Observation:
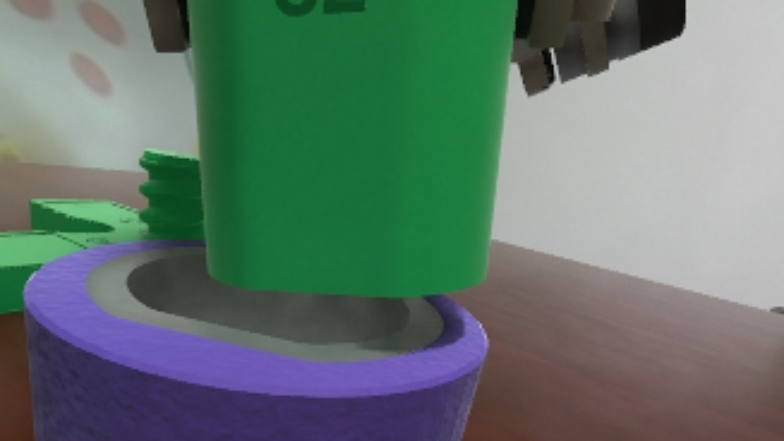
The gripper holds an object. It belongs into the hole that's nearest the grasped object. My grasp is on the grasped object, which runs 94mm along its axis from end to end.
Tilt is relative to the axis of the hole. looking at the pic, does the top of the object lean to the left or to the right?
left

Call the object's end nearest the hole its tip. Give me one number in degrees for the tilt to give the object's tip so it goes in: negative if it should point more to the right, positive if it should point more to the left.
+8°

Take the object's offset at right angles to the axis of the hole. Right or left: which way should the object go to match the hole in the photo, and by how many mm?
Left, 11 mm

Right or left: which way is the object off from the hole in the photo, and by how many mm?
Right, 11 mm

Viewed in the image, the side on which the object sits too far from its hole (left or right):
Right

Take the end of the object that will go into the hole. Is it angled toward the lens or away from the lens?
Toward the lens
